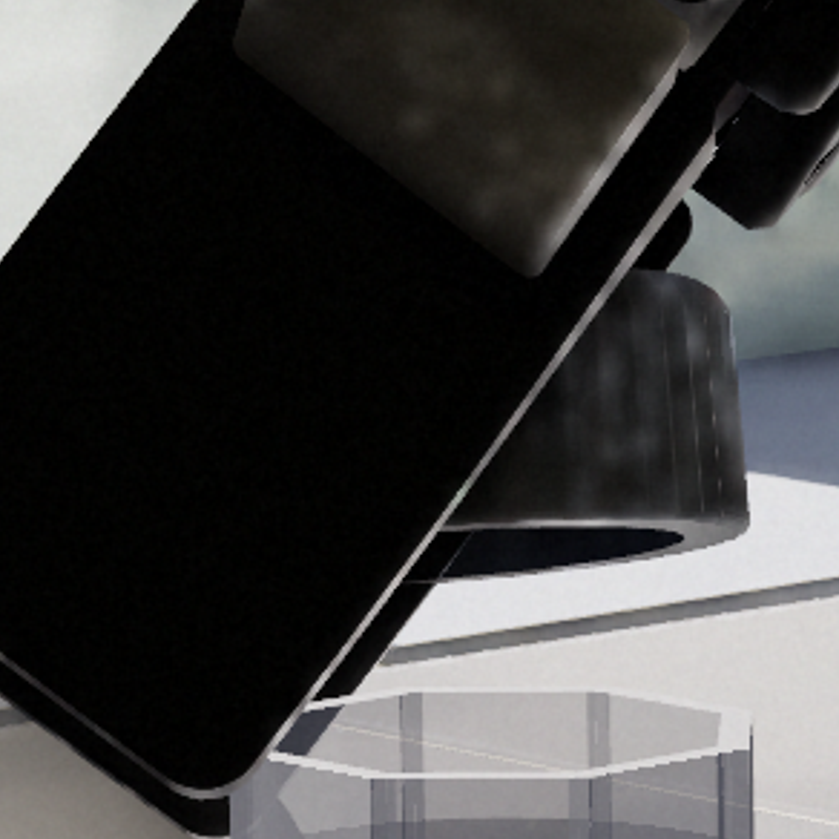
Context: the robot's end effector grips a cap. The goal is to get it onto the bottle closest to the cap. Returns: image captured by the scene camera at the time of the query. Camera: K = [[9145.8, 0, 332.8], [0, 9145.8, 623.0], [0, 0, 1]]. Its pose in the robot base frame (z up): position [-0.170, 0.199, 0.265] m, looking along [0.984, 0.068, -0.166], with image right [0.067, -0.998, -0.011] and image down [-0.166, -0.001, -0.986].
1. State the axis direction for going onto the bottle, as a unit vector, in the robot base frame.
[0.00, 0.00, -1.00]

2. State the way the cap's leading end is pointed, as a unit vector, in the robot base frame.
[-0.24, -0.08, -0.97]

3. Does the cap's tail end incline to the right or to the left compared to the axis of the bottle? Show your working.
Leading end at (418, 557)
10 mm back along its center line: (402, 336)
If it were straight, that would be at (416, 336)
The difference has a component of 14.4 px to the left
At about 22.3 px/mm, that's 14.4 / 22.3 = 0.6 mm
Its tail end leans asin(0.6 / 10) = 3° that way, so its leading end points to the right
Final answer: left

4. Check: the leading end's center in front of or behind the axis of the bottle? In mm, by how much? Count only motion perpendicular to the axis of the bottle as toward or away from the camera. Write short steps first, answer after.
Leading end at (418, 557), bottle at (493, 729)
Gap along the axis ≈ 7.1 mm
Pushed straight on, it lands at (419, 714)
Its miss has a component of 15.6 px away from the viewer
Scale that way ≈ 3.94 px/mm
Offset = 15.6 / 3.94 = 4.0 mm
Final answer: 4.0 mm behind

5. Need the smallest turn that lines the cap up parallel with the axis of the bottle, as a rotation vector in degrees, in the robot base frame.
[5, -14, 0]

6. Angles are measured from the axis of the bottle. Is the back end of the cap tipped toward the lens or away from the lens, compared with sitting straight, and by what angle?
Away from the lens, 14°

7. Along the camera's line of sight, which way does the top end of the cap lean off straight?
Away from the camera
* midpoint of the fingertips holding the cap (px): (29, 695)
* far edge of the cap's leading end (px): (425, 586)
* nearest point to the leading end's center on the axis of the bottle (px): (491, 571)
